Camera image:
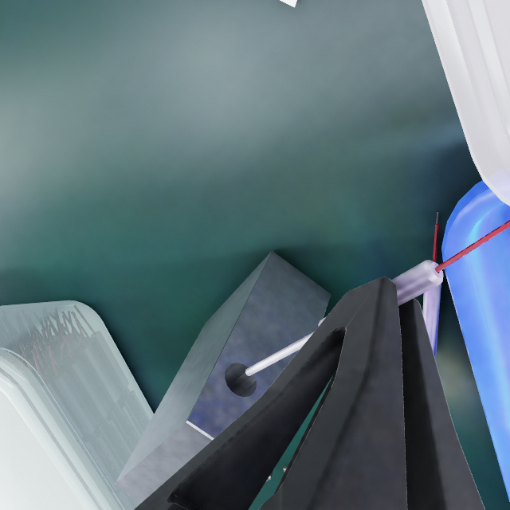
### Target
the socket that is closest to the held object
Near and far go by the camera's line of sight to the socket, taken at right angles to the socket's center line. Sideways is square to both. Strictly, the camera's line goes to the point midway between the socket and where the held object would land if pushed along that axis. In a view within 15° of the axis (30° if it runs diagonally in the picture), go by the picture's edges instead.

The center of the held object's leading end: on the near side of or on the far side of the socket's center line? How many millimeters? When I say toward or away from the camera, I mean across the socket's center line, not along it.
4 mm to the near side
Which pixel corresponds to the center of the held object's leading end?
(247, 372)
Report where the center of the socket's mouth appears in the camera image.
(240, 379)
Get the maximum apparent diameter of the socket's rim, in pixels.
37
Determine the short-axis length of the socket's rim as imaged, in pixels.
28
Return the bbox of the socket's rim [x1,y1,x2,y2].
[224, 363, 256, 396]
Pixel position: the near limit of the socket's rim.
(229, 389)
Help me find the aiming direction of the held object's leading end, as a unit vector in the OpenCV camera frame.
[-0.57, 0.45, 0.69]
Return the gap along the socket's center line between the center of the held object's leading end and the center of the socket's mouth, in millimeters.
10
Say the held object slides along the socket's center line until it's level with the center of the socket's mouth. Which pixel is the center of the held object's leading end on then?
(232, 386)
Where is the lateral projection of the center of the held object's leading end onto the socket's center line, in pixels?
(256, 366)
